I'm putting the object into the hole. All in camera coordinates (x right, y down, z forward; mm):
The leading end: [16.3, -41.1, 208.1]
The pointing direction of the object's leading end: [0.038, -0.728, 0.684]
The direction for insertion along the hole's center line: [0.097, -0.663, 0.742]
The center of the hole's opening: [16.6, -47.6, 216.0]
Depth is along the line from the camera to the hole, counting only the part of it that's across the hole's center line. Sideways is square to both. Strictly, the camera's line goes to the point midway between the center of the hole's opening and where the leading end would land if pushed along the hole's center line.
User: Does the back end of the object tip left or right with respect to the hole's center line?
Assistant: Right
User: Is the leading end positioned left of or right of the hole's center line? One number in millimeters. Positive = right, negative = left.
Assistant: 0.7
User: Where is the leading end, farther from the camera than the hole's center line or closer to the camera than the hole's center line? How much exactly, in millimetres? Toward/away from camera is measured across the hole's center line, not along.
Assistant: Closer, 0.4 mm
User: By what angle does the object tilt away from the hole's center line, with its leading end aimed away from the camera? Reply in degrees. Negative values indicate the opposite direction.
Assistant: -5
